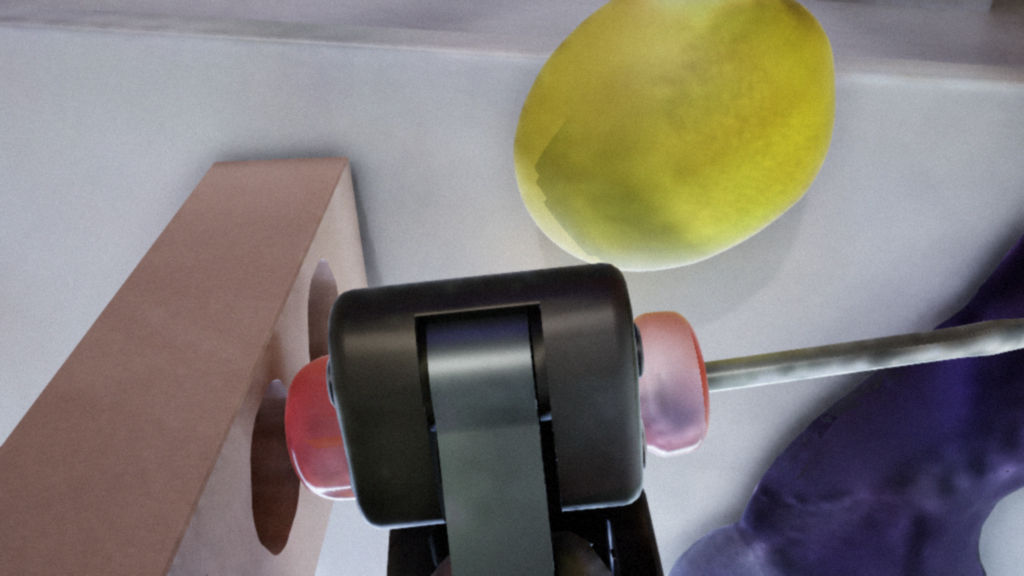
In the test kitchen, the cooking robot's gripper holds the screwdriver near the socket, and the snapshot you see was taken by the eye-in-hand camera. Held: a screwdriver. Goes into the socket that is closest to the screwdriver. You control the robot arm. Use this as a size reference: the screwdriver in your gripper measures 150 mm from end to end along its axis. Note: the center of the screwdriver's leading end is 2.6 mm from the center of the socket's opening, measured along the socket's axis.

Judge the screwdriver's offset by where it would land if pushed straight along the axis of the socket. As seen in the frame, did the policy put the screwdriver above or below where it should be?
Above
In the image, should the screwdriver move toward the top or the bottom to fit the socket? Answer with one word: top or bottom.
bottom
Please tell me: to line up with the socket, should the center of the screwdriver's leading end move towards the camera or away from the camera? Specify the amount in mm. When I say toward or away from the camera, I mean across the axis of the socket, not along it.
Towards, 1.2 mm
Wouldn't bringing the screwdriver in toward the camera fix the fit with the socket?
Yes
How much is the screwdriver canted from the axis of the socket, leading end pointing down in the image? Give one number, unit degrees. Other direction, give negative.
6
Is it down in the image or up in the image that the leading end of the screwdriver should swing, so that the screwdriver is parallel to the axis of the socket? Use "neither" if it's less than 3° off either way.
Up
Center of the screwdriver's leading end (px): (292, 432)
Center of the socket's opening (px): (277, 466)
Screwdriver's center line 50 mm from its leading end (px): (540, 399)
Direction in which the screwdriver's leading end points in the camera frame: [-0.99, 0.14, 0.03]
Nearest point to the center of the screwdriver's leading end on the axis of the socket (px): (290, 465)
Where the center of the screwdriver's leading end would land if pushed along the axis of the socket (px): (279, 433)
